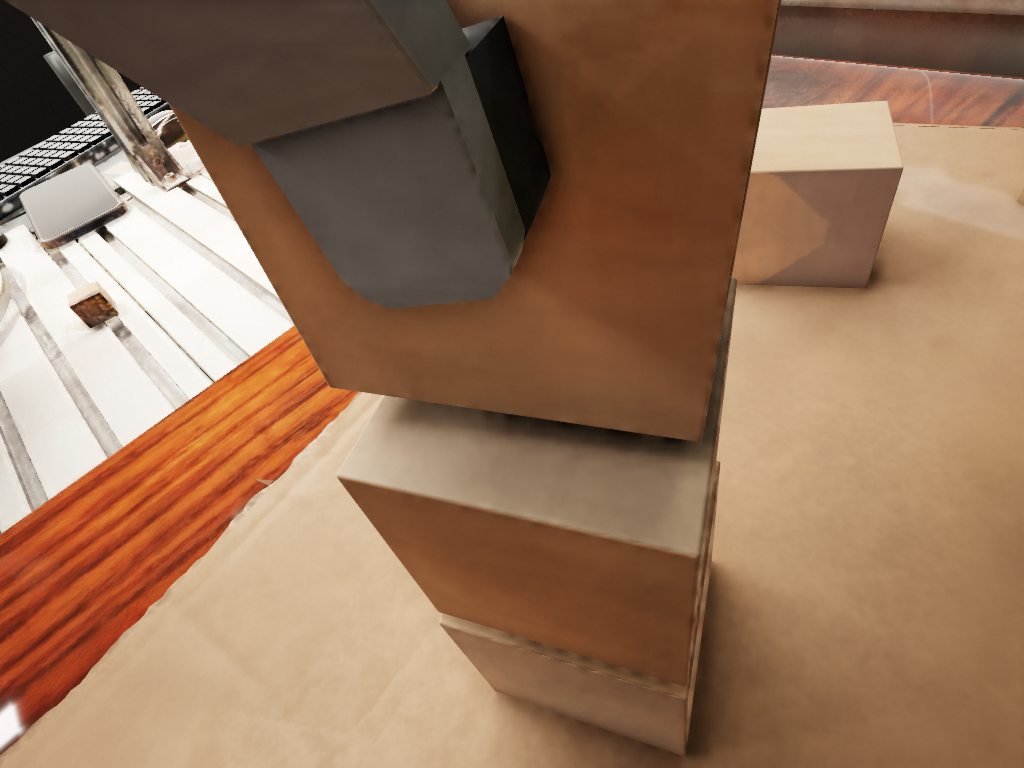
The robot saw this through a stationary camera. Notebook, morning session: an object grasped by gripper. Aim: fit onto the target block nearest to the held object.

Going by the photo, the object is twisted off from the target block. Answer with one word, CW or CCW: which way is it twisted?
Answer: CCW
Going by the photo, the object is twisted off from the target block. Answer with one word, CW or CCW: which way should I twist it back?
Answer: CW
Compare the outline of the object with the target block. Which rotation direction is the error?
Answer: Counterclockwise
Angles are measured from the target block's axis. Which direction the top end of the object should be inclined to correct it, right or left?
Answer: It should be inclined to the left.
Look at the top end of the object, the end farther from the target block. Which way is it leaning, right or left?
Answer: Right
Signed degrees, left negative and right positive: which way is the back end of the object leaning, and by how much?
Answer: +3°
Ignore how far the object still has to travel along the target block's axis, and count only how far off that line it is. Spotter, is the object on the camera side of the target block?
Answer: No
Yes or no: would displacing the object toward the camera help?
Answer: Yes
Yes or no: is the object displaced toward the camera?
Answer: No
